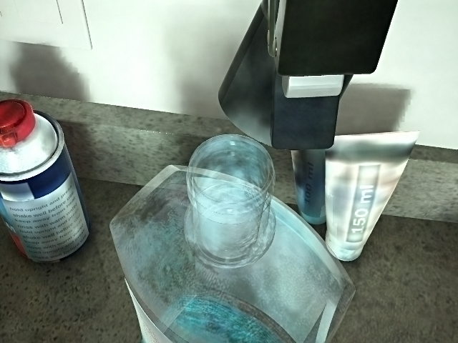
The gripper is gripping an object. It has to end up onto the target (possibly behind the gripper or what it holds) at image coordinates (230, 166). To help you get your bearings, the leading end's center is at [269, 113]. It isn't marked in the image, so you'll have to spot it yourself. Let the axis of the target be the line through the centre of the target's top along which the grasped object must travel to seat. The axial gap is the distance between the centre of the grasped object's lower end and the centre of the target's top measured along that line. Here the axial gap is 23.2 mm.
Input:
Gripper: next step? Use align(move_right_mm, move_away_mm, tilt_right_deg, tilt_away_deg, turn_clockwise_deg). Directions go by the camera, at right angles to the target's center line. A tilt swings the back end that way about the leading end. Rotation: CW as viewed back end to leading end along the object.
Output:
align(-14.3, -8.6, -20, -16, 0)
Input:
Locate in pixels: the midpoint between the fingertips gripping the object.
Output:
[295, 108]
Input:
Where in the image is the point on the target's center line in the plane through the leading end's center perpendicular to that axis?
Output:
[230, 129]
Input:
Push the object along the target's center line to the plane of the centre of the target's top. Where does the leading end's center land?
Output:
[266, 151]
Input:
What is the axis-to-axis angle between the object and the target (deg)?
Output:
26°
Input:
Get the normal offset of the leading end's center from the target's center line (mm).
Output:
16.7 mm
